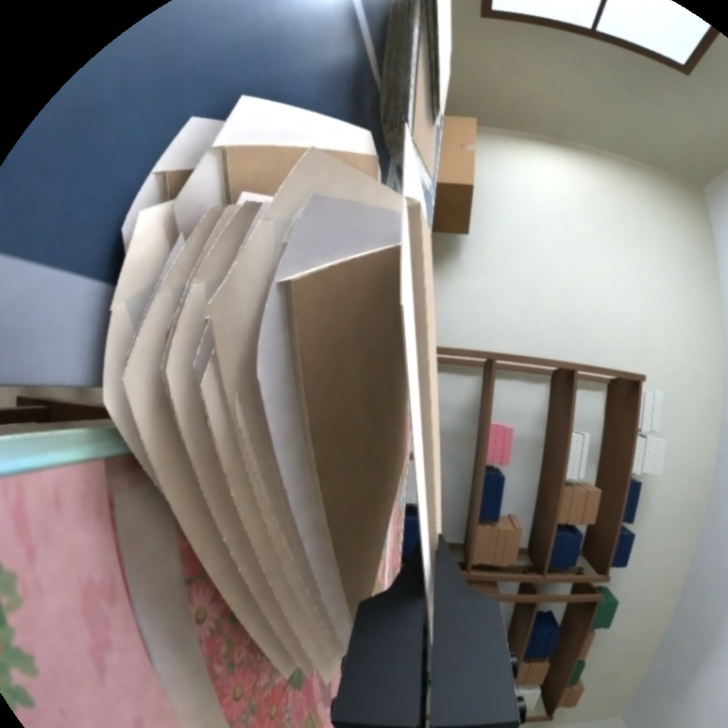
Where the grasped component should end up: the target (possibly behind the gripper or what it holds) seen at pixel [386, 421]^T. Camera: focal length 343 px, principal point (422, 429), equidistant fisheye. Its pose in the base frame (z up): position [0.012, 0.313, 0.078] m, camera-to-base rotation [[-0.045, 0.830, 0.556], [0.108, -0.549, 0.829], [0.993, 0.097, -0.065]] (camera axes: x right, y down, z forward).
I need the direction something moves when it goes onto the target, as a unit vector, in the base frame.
[0.00, 0.00, -1.00]
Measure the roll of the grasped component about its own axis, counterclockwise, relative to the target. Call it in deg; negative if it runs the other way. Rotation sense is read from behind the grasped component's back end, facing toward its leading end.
-2
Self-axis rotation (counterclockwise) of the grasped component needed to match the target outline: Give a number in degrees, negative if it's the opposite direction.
2
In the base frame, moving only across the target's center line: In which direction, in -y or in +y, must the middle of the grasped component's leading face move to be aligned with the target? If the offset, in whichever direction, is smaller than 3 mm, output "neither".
+y
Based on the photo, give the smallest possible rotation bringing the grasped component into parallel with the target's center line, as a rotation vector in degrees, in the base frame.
[4, 6, 0]
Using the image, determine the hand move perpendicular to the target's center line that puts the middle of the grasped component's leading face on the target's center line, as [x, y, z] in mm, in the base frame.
[10.4, 12.4, 0.0]
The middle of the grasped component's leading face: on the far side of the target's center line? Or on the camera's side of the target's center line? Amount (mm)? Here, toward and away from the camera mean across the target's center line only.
Hard to tell from this view: probably between 19.0 mm to the camera's side and 6.0 mm to the camera's side. A closer look or another angle would help.
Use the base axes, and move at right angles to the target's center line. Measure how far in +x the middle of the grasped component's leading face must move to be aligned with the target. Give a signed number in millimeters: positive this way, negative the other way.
10.4
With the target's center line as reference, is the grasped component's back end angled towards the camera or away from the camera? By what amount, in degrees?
1 degree away
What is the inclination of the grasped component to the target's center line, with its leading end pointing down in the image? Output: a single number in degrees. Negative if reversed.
7
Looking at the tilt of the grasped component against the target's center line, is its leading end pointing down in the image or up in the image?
down
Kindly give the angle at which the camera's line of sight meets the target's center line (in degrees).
80
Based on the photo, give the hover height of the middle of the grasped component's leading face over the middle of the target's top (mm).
25.0
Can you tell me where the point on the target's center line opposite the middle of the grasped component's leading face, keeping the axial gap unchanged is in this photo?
(432, 426)
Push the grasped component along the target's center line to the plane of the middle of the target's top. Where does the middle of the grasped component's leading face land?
(381, 417)
